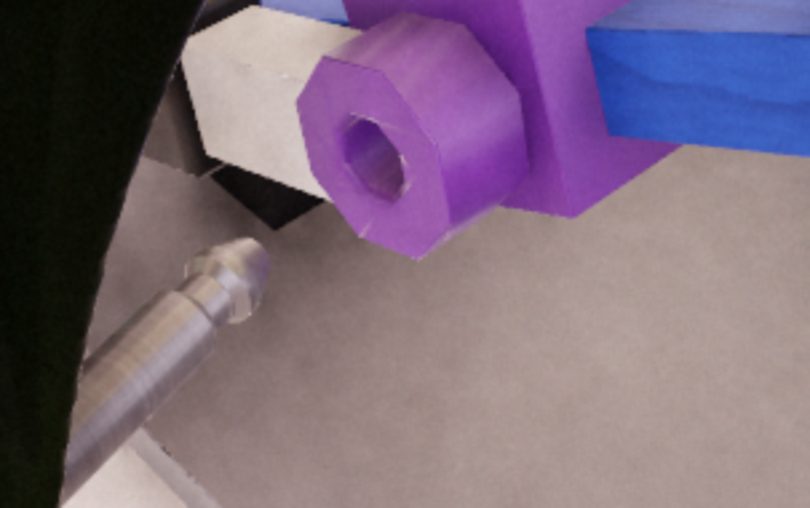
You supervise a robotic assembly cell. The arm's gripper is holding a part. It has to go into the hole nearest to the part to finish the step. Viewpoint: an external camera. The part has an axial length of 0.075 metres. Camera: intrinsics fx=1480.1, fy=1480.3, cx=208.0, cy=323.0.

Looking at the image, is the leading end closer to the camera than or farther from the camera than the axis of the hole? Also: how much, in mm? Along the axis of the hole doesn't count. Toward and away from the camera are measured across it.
0.5 mm farther
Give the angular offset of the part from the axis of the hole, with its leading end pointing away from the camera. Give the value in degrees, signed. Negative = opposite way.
9
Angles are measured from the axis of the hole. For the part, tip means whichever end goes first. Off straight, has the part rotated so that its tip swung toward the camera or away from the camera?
Away from the camera
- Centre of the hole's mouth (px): [369, 158]
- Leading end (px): [254, 252]
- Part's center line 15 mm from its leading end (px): [162, 344]
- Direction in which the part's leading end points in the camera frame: [0.60, -0.60, 0.53]
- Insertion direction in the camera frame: [0.76, -0.50, 0.41]
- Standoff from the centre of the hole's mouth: 17.0 mm
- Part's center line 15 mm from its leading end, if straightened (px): [137, 328]
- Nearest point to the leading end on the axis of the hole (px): [247, 237]
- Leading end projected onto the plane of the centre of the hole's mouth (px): [376, 174]
